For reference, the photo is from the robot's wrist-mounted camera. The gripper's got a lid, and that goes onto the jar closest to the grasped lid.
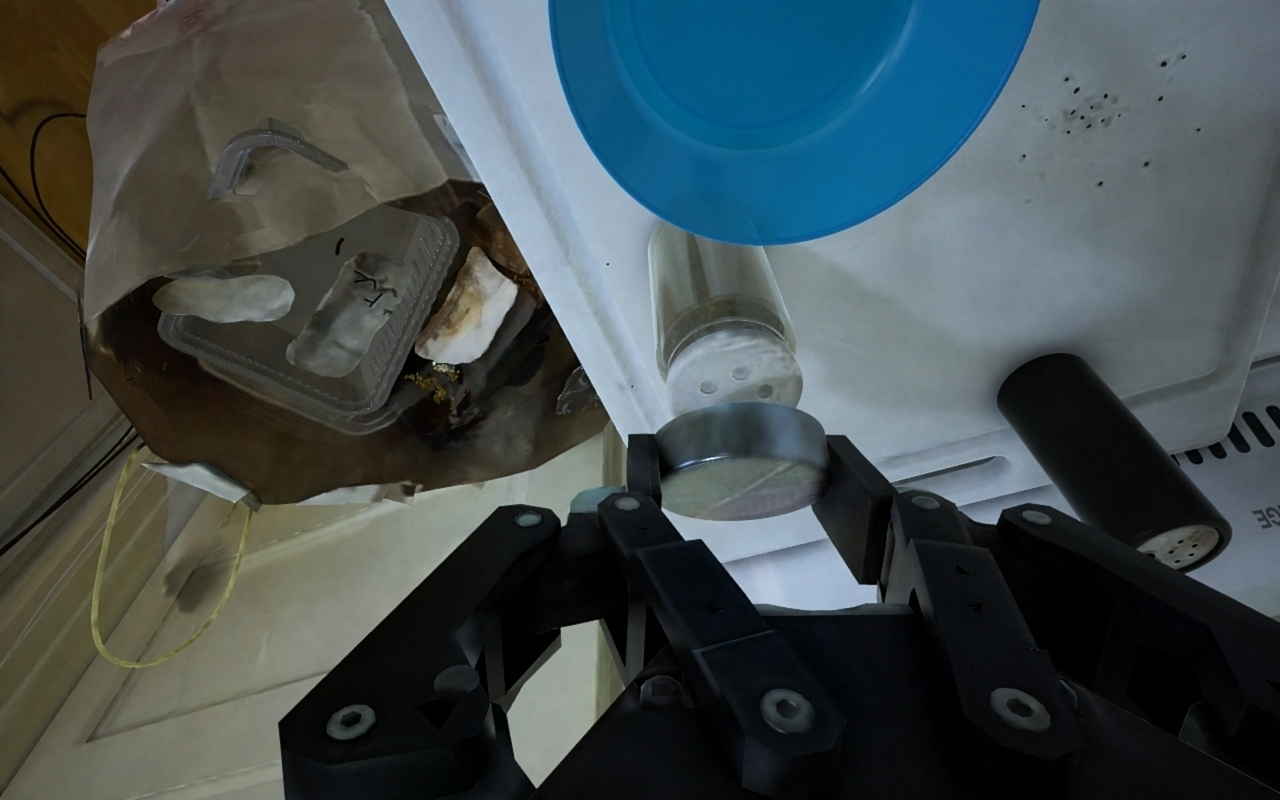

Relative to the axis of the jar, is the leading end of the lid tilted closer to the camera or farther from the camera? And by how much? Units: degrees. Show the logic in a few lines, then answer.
If it were straight, the lid would be seen about 45° from end-on
It's seen about 65° from end-on
Its back end leans 65 - 45 = 20° farther from the camera, so its leading end points closer to the camera
Answer: closer, 20 deg
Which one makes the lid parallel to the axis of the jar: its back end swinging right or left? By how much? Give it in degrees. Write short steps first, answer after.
Leading end at x=736, y=442
10 mm back along its center line: x=739, y=478
If it were straight, that would be at x=742, y=470
The difference has a component of 4.0 px left
At about 4.04 px/mm, that's 4.0 / 4.04 = 1.0 mm
Its back end leans asin(1.0 / 10) = 6° that way, so its leading end points right
Answer: right, 6 deg
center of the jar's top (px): x=734, y=396
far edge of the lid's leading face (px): x=746, y=474
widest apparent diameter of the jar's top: 138 px
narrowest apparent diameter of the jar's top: 103 px
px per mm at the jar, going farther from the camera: 2.7
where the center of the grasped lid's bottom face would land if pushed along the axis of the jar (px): x=727, y=397
